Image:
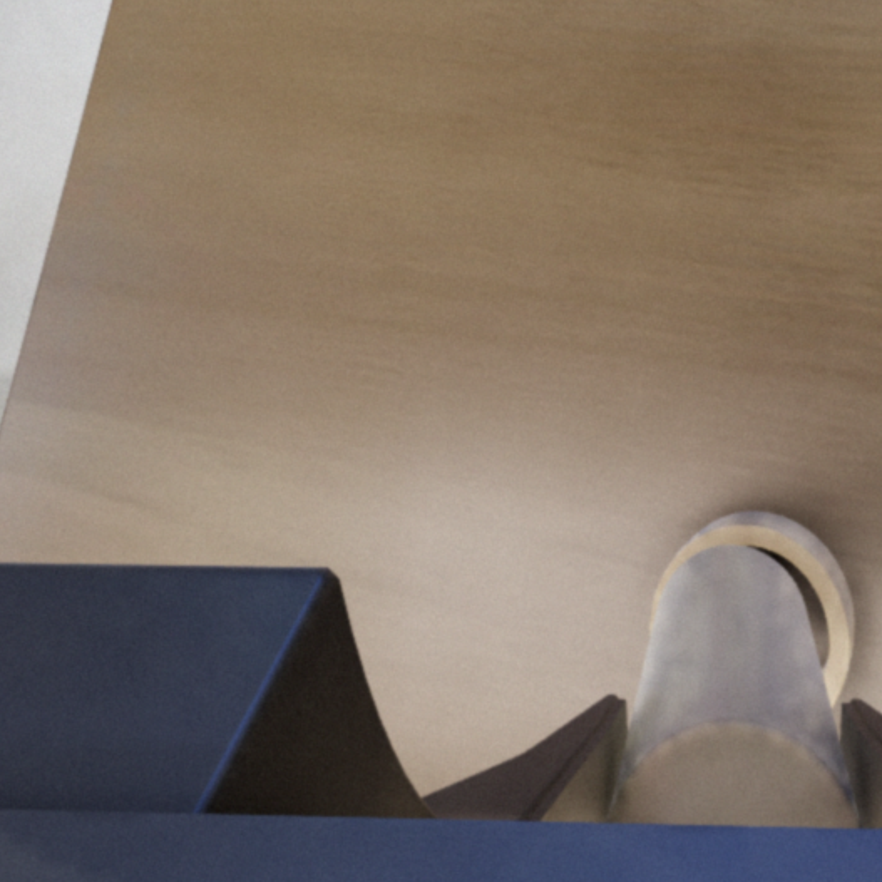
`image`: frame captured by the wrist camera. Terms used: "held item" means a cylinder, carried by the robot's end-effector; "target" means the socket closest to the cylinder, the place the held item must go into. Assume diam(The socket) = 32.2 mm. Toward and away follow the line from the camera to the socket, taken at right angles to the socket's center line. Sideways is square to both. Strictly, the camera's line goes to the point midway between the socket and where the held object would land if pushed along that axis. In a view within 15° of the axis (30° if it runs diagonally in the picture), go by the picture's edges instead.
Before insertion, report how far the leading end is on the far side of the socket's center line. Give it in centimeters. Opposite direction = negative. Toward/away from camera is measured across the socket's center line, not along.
-0.33

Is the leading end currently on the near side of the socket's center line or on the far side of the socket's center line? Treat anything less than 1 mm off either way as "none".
near side

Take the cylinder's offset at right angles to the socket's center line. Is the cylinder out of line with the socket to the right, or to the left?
left

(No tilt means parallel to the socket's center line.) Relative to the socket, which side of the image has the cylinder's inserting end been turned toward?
Left

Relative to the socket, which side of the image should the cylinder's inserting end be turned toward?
Right

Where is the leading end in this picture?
(731, 628)

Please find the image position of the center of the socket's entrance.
(747, 635)

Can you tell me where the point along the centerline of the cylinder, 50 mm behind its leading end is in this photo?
(733, 734)

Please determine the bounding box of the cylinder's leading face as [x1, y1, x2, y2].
[654, 543, 808, 716]

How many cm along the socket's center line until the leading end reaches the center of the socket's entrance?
1.25 cm

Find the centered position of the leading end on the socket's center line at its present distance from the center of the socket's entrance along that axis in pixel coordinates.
(736, 655)

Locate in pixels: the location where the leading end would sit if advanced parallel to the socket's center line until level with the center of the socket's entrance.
(742, 609)

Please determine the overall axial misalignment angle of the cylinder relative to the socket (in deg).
10 deg
